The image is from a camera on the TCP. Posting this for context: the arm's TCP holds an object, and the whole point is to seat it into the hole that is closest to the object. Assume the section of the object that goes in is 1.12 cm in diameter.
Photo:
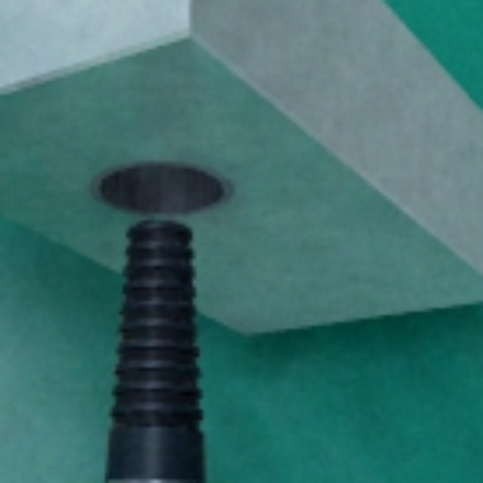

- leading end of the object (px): (160, 225)
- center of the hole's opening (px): (161, 190)
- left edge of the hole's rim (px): (97, 188)
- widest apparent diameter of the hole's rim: 125 px
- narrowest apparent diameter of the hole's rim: 48 px
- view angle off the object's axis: 73°
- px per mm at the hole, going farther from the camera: 2.8
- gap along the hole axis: 0.77 cm
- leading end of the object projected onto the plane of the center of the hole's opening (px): (161, 170)

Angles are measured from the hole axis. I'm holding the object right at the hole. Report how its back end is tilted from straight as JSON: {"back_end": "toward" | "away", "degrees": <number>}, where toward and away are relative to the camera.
{"back_end": "away", "degrees": 4}

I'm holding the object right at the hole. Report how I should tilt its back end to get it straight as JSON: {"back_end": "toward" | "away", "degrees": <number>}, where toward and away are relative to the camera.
{"back_end": "toward", "degrees": 4}

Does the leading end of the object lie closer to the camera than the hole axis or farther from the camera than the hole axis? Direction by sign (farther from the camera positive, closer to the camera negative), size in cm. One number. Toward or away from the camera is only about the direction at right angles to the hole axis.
-0.68
